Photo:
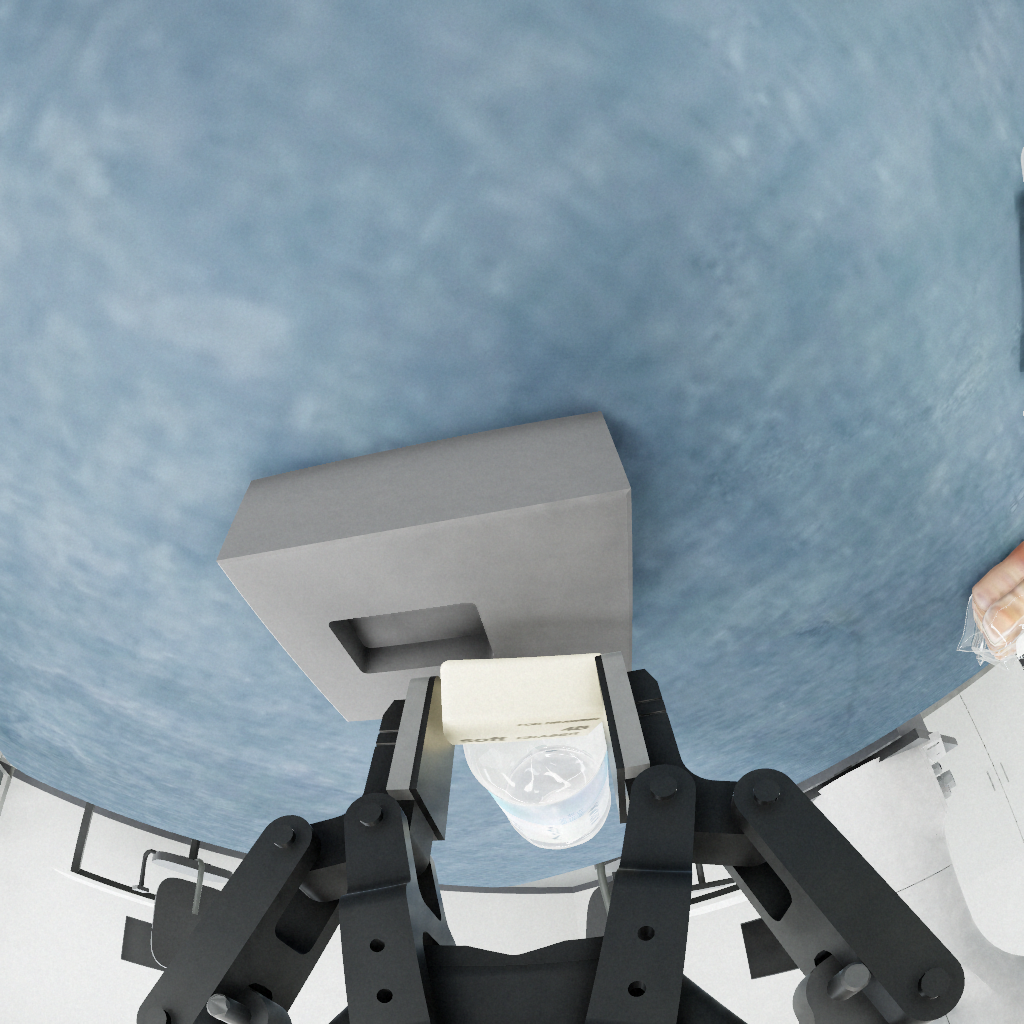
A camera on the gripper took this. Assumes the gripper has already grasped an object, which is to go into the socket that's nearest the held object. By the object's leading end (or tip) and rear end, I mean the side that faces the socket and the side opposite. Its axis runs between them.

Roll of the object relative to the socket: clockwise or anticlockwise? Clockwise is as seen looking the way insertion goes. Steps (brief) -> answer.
Across its leading end, its midline runs from (441, 675) to (593, 667)
Matched to the socket, that would run from (444, 681) to (595, 661)
So it's rolled about 15° clockwise
Answer: Clockwise

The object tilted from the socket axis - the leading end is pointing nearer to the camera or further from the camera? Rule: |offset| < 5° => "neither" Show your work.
Leading end at (518, 672)
10 mm back along its center line: (522, 709)
If it were straight, that would be at (521, 706)
The difference has a component of 4.0 px further from the camera
At about 1.86 px/mm, that's 4.0 / 1.86 = 2.2 mm
Its rear end leans asin(2.2 / 10) = 13° that way, so its leading end points nearer to the camera
Answer: Nearer

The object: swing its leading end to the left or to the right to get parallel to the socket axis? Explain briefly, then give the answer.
Leading end at (518, 672)
10 mm back along its center line: (522, 709)
If it were straight, that would be at (521, 706)
The difference has a component of 1.4 px to the right
At about 4.01 px/mm, that's 1.4 / 4.01 = 0.3 mm
Its rear end leans asin(0.3 / 10) = 2° that way, so its leading end points to the left
Answer: Right

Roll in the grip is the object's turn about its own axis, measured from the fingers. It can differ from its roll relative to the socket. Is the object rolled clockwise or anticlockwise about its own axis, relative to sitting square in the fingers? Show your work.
Across its leading end, its midline runs from (441, 675) to (593, 667)
Square in the fingers, that would run from (444, 681) to (595, 661)
So it's rolled about 15° clockwise
Answer: Clockwise

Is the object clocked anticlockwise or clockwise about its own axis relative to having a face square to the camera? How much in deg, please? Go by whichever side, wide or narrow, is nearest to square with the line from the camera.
Clockwise, 9°

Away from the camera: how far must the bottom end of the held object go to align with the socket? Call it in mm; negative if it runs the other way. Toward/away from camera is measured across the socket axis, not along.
5.3

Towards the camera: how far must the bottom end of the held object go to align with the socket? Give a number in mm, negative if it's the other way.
-5.3
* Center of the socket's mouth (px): (412, 641)
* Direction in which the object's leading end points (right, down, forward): [-0.09, -0.81, 0.59]
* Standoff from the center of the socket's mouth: 13.7 mm
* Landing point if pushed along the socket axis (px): (514, 630)
